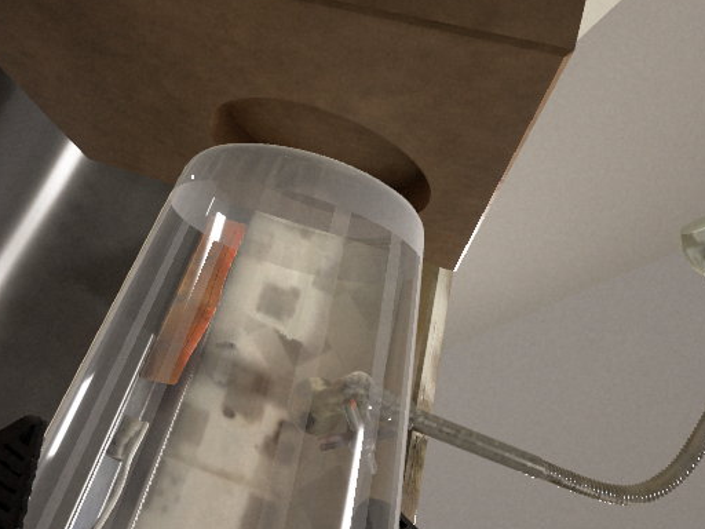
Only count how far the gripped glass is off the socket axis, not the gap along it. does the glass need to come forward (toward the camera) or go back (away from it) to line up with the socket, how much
back, 11.9 mm
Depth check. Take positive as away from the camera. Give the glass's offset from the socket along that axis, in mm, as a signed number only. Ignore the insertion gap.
-11.9
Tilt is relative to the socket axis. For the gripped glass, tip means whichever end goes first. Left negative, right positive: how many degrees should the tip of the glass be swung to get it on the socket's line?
4°
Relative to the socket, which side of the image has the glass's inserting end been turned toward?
Left
